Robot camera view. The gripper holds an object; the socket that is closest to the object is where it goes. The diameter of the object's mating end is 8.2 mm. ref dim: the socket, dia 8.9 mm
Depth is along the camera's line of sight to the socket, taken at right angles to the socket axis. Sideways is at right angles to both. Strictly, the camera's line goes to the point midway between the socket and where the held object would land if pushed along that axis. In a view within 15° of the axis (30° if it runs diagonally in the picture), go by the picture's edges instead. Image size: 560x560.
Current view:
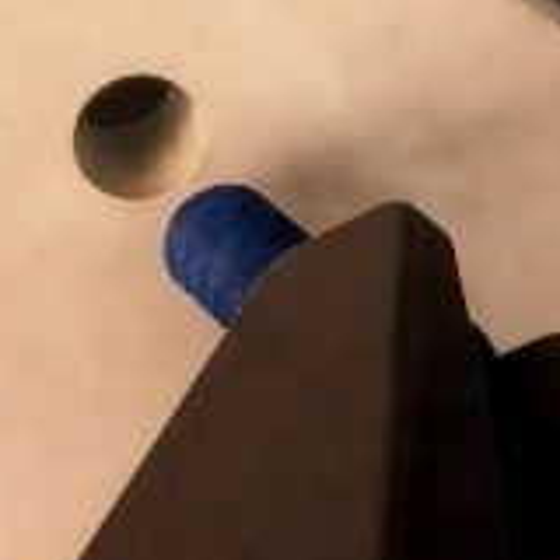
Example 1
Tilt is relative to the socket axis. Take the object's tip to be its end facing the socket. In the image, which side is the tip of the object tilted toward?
Left

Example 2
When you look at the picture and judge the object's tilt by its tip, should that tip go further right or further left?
The tip should go further right.

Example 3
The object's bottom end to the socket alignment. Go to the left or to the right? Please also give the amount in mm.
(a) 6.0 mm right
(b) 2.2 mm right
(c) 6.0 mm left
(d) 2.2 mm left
d

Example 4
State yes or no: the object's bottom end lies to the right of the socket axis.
yes

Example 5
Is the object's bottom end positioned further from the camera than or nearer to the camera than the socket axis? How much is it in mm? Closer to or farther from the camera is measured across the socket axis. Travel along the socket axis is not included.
further, 6.2 mm
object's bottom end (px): (216, 237)
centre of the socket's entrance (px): (140, 138)
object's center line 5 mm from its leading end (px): (247, 264)
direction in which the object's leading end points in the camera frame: [-0.41, -0.28, 0.87]
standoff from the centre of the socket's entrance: 6.2 mm
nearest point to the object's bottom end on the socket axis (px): (153, 171)
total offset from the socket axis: 6.6 mm
